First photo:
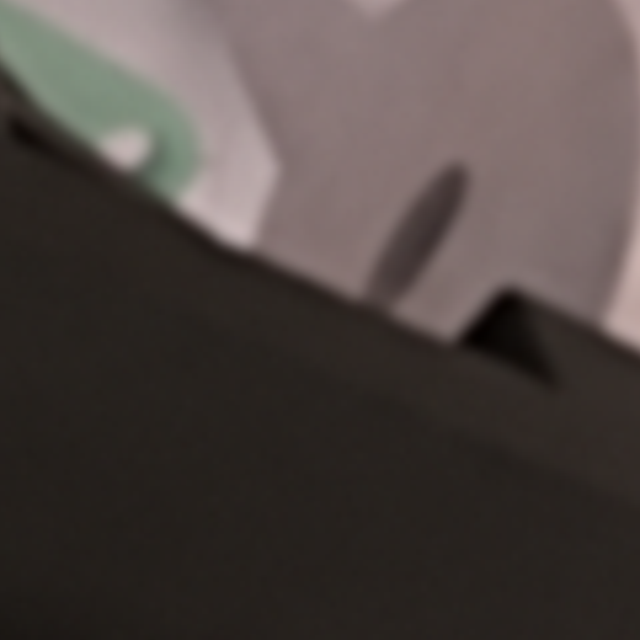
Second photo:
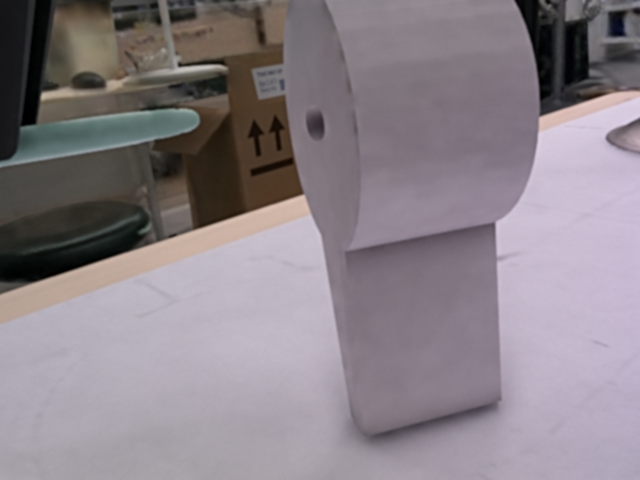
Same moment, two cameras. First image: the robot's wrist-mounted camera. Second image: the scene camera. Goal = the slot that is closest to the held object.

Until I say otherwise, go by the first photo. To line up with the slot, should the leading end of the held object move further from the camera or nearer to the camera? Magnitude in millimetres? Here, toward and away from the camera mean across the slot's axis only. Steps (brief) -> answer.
The first photo: leading end at (192, 180), slot at (414, 241)
The second photo: leading end at (199, 118), slot at (314, 123)
Let g be the gap along the axis, d the offset away from the first photo's camera, and s the offset downward in the first photo
s ≈ 3.0 mm
In the first photo it looks 22.0 mm out along the axis: 0.84 g + 0.55 d = 22.0
In the second photo it looks -5.3 mm across the axis (down is positive): 0.94 d - 0.33 s = -5.3
Solving: g = 29.2 mm, d = -4.6 mm
=> 4.6 mm further
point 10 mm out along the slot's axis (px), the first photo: (339, 210)
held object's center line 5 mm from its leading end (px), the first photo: (149, 162)
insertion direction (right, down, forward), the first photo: [0.89, 0.36, 0.29]
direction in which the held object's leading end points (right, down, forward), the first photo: [0.88, 0.37, 0.29]
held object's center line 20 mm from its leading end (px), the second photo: (116, 130)
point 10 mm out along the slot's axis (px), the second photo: (277, 128)
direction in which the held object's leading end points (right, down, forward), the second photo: [0.96, -0.19, 0.20]
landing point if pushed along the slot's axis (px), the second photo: (312, 102)
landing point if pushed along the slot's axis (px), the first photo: (425, 277)
